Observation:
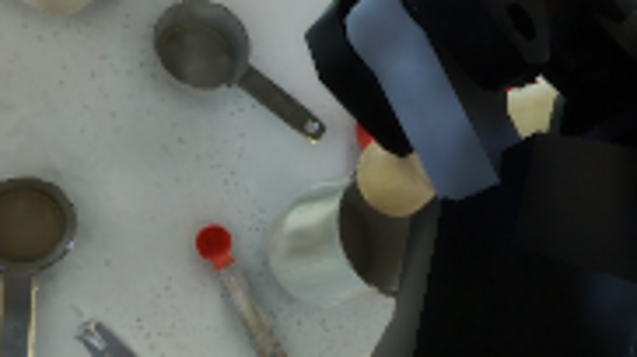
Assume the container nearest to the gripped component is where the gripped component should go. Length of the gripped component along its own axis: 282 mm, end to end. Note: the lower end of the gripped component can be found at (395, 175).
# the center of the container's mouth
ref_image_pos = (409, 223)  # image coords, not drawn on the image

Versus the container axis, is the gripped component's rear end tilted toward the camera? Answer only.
Yes
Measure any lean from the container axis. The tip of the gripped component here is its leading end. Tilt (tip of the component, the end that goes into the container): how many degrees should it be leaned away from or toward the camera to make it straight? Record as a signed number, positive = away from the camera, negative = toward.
-5°
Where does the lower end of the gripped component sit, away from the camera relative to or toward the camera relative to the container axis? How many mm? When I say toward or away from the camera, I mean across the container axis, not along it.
0 mm
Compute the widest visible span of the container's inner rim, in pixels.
148 px
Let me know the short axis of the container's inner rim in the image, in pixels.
134 px
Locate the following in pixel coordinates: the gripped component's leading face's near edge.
(358, 187)
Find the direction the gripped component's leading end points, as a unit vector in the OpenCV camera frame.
[-0.37, 0.08, 0.93]
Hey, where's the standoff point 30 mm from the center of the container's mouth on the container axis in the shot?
(434, 217)
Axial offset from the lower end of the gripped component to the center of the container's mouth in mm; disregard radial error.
Unclear from this far: about 0 to 31 mm. A closer look would help.
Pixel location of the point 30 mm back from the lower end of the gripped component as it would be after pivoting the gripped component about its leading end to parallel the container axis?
(419, 165)
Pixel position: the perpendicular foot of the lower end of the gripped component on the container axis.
(412, 223)
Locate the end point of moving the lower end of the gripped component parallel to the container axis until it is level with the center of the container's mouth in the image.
(392, 176)
